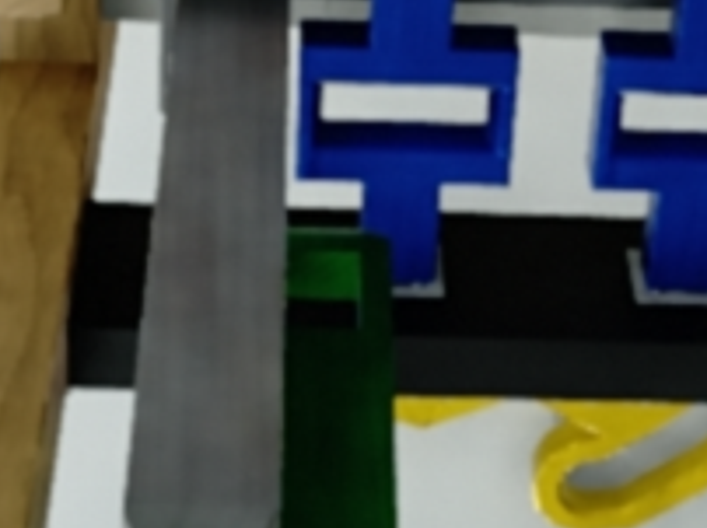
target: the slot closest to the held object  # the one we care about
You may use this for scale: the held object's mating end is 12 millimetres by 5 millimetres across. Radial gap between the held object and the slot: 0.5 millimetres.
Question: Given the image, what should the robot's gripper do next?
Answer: Swing the held object's back end 4° away from the camera, pivoting on its leading end. Move the held object 8 mm right and 1 mm away from the camera. Then slide it straight in.
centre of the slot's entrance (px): [406, 118]
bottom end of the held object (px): [323, 236]
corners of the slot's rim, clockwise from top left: [318, 85], [497, 90], [492, 151], [316, 146]
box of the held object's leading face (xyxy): [268, 220, 379, 253]
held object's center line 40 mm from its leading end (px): [318, 489]
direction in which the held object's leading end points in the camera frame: [-0.04, -0.44, 0.90]
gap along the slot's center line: 22 mm
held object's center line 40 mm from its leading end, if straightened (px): [324, 518]
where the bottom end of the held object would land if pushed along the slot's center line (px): [323, 112]
